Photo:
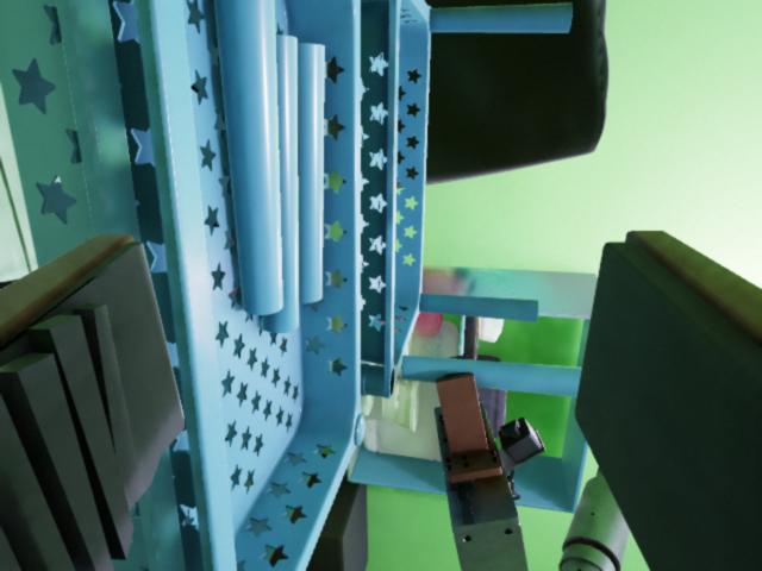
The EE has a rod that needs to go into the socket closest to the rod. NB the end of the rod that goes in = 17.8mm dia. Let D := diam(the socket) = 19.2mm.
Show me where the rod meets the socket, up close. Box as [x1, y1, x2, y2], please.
[370, 300, 490, 420]
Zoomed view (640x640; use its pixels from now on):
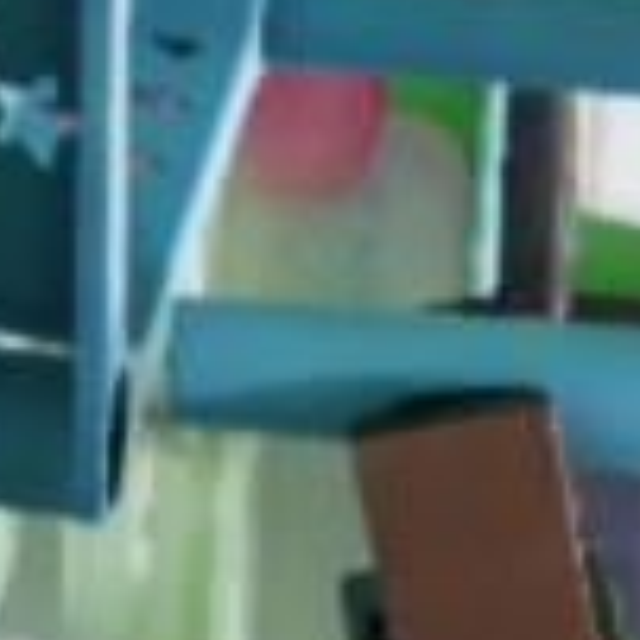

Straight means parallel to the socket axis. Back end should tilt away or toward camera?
toward

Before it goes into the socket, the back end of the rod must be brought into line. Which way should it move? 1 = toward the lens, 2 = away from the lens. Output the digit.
1

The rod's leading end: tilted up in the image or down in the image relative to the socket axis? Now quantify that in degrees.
1° down

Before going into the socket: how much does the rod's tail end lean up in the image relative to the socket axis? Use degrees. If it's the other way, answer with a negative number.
1

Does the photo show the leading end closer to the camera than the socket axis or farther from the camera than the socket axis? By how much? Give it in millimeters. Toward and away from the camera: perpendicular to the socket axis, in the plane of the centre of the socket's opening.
Unclear from this view: probably between 20 mm closer and 5 mm farther. A closer look or another angle would help.

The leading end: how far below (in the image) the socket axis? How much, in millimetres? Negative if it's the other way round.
-12

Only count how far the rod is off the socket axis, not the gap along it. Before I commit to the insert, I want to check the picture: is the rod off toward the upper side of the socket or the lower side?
It's off toward the upper side in the picture.

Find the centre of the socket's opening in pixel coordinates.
(117, 440)

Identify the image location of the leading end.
(165, 358)

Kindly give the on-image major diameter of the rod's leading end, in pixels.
130

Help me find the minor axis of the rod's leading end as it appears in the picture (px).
10

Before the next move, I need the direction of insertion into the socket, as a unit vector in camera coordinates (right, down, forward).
[-0.98, -0.07, 0.18]

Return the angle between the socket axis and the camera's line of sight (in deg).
82

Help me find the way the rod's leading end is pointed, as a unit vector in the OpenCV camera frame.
[-1.00, -0.09, -0.02]

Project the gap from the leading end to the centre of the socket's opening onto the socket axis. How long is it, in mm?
5 mm

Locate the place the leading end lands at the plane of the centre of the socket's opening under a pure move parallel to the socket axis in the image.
(127, 354)

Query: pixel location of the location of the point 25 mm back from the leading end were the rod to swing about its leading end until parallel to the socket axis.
(349, 376)
